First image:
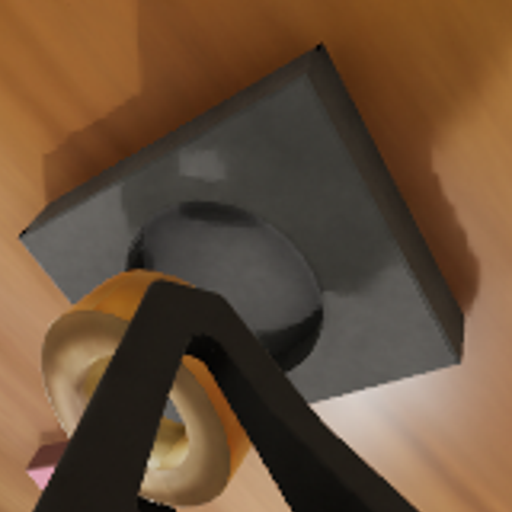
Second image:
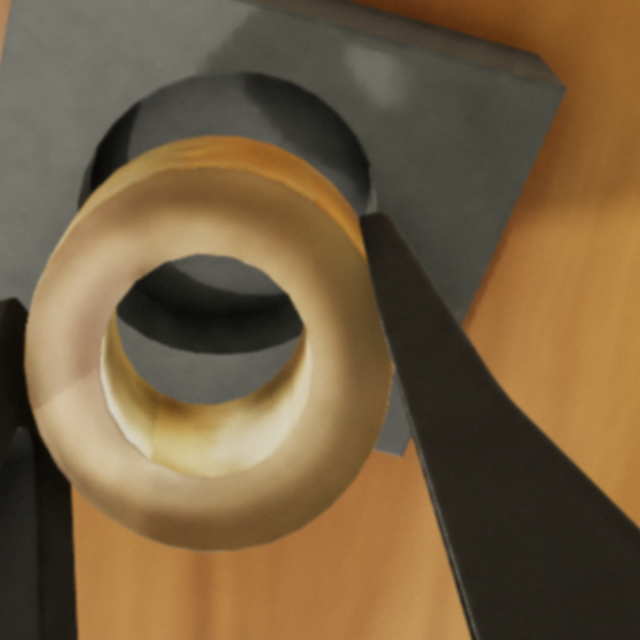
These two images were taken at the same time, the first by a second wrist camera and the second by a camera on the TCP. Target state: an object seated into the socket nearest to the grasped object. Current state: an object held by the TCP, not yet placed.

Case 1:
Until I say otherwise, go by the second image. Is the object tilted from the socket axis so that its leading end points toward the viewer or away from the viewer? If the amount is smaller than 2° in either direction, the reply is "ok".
away
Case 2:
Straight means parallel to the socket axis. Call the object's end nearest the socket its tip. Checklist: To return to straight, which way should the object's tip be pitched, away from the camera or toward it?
The tip should be pitched 11° toward the camera.
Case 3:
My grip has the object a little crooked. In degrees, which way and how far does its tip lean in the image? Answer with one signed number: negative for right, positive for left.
-4°
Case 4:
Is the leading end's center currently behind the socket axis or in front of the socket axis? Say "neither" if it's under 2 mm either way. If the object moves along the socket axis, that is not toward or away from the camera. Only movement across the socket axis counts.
in front
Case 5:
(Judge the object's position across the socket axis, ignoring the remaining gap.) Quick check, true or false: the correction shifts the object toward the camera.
False
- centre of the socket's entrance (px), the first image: x=221, y=300
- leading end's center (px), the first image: x=172, y=372
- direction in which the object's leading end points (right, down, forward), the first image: [0.47, -0.53, 0.71]
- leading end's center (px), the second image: x=208, y=311
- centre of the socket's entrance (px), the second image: x=224, y=223
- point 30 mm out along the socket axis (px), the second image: x=210, y=331
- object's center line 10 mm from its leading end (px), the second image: x=199, y=342
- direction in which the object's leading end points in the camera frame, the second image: [0.08, -0.20, 0.98]
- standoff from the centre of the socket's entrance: 29 mm
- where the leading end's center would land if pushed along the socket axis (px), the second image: x=222, y=207
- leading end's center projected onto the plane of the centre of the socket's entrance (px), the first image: x=212, y=293
